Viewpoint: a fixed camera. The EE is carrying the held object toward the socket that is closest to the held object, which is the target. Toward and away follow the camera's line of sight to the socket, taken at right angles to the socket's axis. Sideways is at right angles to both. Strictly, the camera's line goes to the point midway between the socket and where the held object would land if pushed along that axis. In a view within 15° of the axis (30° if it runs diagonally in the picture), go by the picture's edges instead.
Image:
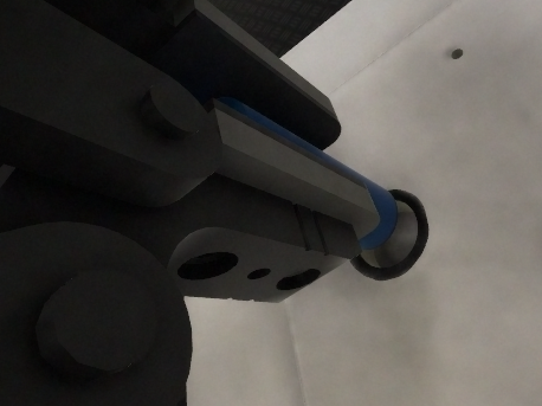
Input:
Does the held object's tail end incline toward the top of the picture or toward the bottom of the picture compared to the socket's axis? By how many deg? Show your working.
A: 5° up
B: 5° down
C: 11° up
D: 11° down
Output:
Leading end at [369, 217]
10 mm back along its center line: [347, 207]
If it were straight, that would be at [347, 203]
The difference has a component of 3.4 px toward the bottom of the picture
At about 4.52 px/mm, that's 3.4 / 4.52 = 0.8 mm
Its tail end leans asin(0.8 / 10) = 5° that way, so its leading end points toward the top of the picture
=> B

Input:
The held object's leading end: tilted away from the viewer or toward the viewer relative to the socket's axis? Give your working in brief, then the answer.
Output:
Leading end at [369, 217]
10 mm back along its center line: [347, 207]
If it were straight, that would be at [347, 203]
The difference has a component of 2.6 px toward the viewer
At about 3.43 px/mm, that's 2.6 / 3.43 = 0.8 mm
Its tail end leans asin(0.8 / 10) = 5° that way, so its leading end points away from the viewer
=> Away

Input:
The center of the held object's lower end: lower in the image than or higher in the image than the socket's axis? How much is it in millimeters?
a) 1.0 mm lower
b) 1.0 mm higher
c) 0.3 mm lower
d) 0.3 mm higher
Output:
b

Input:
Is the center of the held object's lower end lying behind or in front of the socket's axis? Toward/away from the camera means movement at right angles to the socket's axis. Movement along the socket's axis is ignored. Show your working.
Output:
Leading end at [369, 217], socket at [385, 232]
Gap along the axis ≈ 4.4 mm
Pushed straight in, it lands at [378, 223]
Its miss has a component of 10.6 px away from the viewer
Scale that way ≈ 3.38 px/mm
Offset = 10.6 / 3.38 = 3.1 mm
=> Behind

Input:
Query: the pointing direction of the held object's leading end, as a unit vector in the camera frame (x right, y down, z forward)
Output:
[0.51, 0.34, 0.79]

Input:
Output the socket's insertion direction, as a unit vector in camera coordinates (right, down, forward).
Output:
[0.53, 0.43, 0.73]

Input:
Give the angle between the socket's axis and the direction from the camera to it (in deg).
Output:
34
